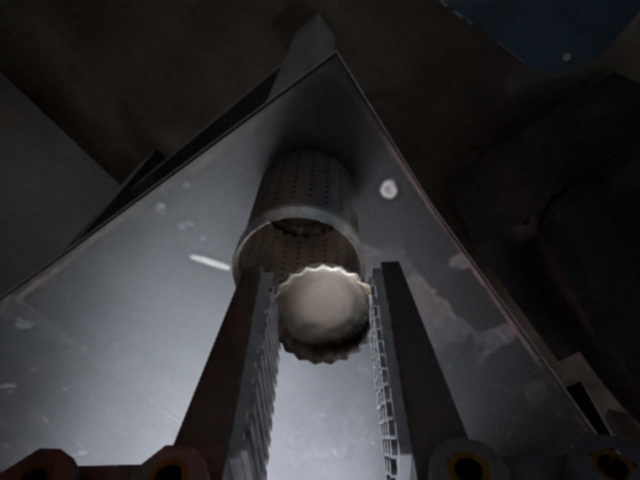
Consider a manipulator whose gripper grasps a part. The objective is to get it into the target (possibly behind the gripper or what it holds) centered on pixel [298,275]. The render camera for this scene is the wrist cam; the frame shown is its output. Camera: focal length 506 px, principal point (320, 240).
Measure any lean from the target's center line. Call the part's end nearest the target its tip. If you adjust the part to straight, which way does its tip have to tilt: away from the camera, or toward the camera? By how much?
Toward the camera, 8 degrees

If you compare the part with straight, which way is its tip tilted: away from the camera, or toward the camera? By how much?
Away from the camera, 8 degrees

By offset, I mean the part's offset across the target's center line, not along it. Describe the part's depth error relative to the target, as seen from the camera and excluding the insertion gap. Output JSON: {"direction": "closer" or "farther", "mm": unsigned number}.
{"direction": "farther", "mm": 2}

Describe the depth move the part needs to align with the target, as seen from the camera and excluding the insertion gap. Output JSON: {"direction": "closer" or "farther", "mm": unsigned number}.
{"direction": "closer", "mm": 2}
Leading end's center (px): (323, 304)
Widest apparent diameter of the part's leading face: 95 px
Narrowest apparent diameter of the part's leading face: 84 px
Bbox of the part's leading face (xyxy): [276, 261, 371, 345]
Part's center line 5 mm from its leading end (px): (323, 314)
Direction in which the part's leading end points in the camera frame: [0.02, -0.38, 0.93]
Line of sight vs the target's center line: 35°
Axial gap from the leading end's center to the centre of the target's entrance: 11 mm
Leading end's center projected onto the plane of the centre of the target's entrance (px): (324, 281)
